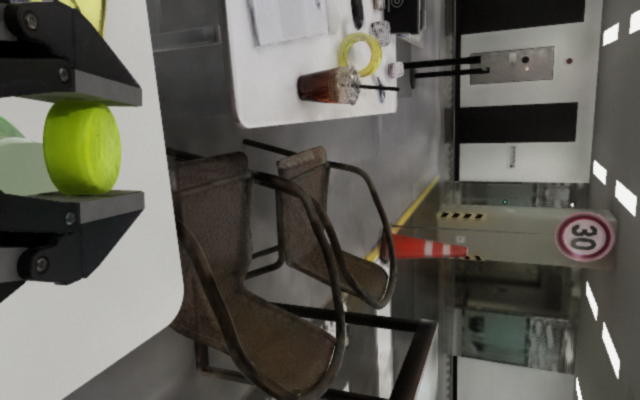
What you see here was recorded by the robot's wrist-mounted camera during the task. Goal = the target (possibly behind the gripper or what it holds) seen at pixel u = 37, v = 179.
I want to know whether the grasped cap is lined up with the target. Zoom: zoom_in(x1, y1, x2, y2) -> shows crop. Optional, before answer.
zoom_in(0, 0, 270, 270)
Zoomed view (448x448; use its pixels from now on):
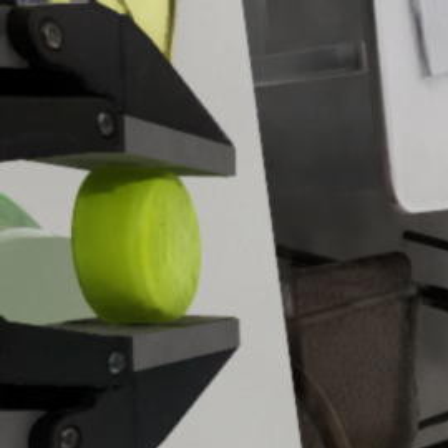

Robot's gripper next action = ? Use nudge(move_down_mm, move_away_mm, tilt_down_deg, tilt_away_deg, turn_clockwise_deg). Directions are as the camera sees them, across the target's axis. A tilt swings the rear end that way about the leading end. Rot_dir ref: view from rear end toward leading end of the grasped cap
nudge(10.5, 4.7, 0, -27, 0)
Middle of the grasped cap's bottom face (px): (114, 245)
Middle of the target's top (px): (62, 297)
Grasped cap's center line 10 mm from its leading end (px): (167, 245)
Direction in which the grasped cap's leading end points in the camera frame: [-1.00, 0.01, -0.08]

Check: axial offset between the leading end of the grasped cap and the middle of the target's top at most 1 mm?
No
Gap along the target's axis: 22.0 mm
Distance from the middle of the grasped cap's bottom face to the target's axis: 11.5 mm
